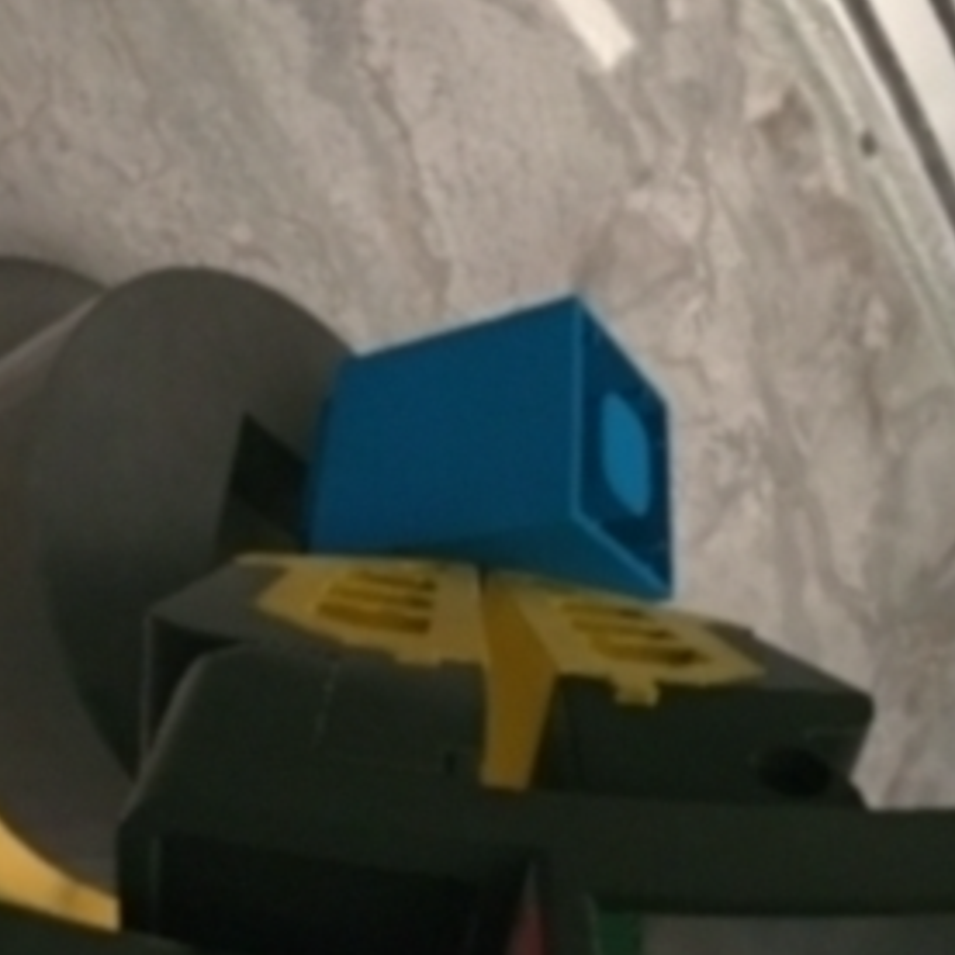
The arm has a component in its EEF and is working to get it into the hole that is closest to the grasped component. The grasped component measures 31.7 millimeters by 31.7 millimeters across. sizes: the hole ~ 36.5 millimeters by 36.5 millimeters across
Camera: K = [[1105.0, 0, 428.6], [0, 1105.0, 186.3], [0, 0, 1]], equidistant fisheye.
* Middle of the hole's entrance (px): (305, 563)
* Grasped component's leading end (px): (361, 506)
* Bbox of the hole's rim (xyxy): [199, 410, 388, 714]
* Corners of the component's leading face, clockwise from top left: (320, 389), (418, 465), (402, 617), (294, 554)
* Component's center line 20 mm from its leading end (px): (478, 484)
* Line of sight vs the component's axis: 56 degrees
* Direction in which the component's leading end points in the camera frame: [-0.84, 0.30, 0.45]
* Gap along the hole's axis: 13.5 mm
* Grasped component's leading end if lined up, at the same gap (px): (372, 537)
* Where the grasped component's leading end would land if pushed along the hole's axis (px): (295, 533)

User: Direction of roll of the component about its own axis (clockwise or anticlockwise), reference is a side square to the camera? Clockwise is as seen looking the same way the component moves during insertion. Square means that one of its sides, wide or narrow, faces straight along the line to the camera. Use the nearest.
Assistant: Clockwise

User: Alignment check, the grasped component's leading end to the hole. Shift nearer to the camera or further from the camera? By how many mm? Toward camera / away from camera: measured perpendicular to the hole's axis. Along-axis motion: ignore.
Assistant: 0.5 mm nearer

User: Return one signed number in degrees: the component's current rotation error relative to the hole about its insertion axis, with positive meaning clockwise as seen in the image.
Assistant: -9

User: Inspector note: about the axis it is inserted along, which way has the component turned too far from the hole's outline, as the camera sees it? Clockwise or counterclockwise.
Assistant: counterclockwise

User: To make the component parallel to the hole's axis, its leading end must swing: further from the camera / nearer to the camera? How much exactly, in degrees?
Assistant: 1 degree nearer

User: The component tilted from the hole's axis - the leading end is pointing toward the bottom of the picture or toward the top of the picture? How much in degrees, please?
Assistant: 10 degrees up

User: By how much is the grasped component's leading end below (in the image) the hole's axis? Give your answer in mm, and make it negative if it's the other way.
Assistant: -5.0

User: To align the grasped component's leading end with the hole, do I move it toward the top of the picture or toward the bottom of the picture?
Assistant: Down
